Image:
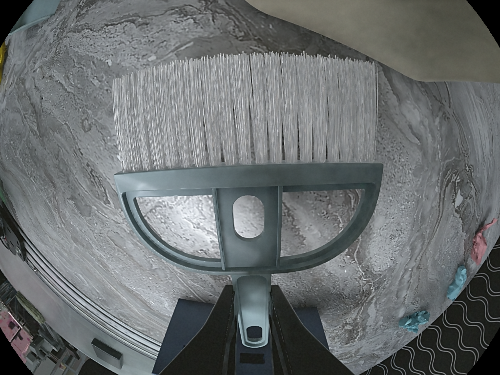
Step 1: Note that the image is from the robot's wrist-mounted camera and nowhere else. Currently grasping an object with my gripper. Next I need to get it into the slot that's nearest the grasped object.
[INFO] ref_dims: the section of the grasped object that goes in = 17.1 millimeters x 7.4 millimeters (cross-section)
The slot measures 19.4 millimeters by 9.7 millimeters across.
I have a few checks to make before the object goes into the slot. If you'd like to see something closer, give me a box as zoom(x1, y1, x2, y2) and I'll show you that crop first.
zoom(190, 275, 290, 375)
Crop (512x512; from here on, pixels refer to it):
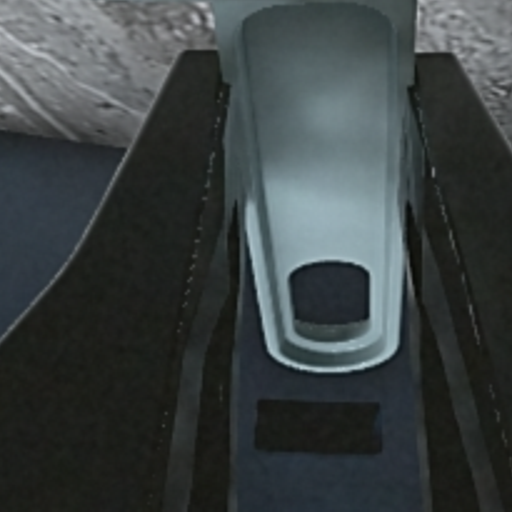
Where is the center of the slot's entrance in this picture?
(318,427)
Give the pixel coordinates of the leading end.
(335,351)
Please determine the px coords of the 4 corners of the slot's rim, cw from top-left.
(256,398), (381,402), (383,454), (253,450)
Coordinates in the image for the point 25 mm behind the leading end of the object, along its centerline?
(327,268)
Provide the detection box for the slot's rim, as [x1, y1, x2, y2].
[253, 398, 383, 454]
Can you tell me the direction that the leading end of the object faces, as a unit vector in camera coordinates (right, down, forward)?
[0.05, 0.94, 0.33]
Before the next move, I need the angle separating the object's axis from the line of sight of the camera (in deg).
25
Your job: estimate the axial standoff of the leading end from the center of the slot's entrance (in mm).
26
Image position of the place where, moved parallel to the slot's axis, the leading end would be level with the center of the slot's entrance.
(319,417)
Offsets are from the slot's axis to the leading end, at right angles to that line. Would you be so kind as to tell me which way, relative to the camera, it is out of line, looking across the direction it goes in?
Away from the camera
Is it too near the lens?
No
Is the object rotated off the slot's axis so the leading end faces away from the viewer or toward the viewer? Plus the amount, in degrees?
3 degrees away
